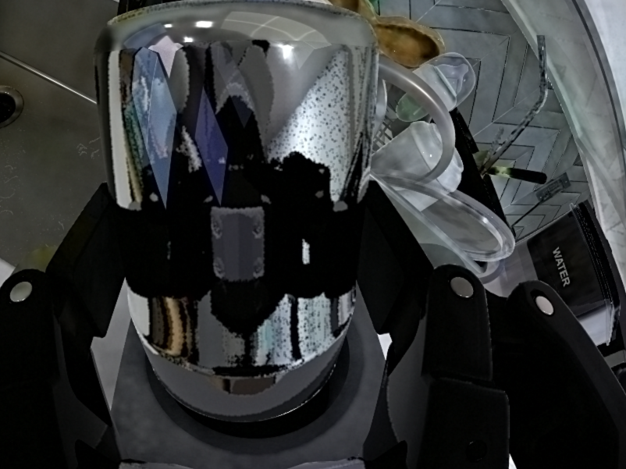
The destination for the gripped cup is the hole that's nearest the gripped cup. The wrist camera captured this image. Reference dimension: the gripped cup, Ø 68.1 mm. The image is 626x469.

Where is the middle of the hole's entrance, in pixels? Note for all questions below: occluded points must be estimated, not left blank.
[254, 345]

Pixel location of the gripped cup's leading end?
[243, 333]

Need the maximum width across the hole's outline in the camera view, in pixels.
191 px

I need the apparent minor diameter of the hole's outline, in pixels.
162 px

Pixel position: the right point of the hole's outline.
[348, 344]

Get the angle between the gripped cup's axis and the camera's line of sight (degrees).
37°

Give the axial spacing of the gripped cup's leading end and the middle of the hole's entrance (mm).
6.9 mm

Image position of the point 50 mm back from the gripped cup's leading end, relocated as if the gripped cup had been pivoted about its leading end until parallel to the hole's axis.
[244, 221]

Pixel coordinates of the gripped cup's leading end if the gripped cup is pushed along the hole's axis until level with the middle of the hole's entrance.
[243, 343]

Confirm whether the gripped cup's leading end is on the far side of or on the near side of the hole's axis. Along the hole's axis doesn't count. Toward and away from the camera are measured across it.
Far side

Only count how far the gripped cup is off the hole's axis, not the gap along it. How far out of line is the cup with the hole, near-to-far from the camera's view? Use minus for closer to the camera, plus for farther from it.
+0.7 mm

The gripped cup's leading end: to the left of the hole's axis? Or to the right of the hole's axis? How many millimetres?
Left, 4.3 mm

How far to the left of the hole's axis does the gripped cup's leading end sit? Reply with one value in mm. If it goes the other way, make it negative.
4.3

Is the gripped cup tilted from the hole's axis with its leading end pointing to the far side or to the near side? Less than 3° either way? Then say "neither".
Near side

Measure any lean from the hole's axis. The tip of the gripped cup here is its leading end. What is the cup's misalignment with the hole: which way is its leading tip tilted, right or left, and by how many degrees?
Right, 2 degrees

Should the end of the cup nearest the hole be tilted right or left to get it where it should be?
left
